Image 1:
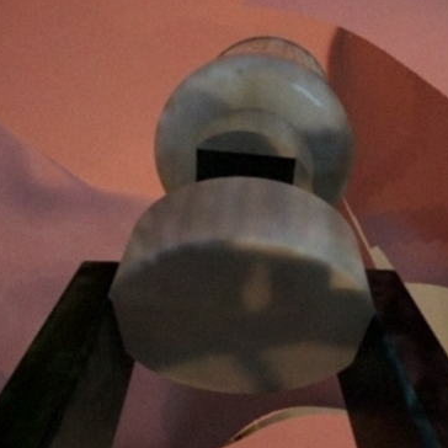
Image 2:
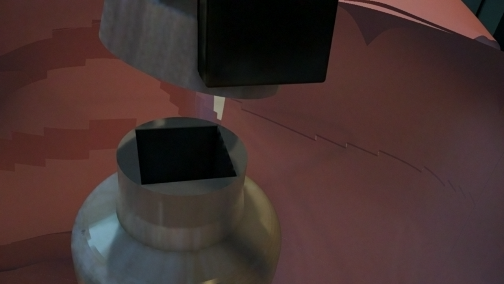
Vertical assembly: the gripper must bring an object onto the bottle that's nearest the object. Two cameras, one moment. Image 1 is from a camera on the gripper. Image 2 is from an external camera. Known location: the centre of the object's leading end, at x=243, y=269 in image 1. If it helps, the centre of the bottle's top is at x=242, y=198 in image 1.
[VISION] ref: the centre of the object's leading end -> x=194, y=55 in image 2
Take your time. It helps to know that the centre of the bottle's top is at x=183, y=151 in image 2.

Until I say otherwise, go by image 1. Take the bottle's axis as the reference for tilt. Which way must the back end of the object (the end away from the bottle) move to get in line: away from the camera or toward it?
Toward it

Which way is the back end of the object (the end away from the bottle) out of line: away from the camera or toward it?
Away from the camera

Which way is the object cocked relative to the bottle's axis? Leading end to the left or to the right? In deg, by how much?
left, 5°

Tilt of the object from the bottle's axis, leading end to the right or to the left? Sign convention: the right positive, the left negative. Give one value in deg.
-5

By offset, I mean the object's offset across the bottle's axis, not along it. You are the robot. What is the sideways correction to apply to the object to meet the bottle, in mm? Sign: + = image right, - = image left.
-3 mm

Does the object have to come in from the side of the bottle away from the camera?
Yes

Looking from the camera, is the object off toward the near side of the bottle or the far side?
Far side
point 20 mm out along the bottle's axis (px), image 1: x=232, y=247
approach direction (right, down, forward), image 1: [0.08, -0.44, 0.89]
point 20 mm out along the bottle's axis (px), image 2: x=186, y=74
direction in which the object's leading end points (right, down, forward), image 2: [-0.32, 0.84, 0.43]
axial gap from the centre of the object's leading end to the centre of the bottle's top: 2.3 cm
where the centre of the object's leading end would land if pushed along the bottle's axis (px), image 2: x=190, y=144
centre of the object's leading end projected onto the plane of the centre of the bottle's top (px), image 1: x=252, y=208

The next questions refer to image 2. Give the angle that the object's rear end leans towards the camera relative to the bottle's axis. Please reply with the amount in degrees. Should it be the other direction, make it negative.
-6

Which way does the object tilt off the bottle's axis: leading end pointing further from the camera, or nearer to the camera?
nearer

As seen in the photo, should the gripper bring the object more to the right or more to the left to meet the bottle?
It should bring it more to the left.

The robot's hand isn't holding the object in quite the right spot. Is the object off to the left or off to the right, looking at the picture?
It's off to the right.
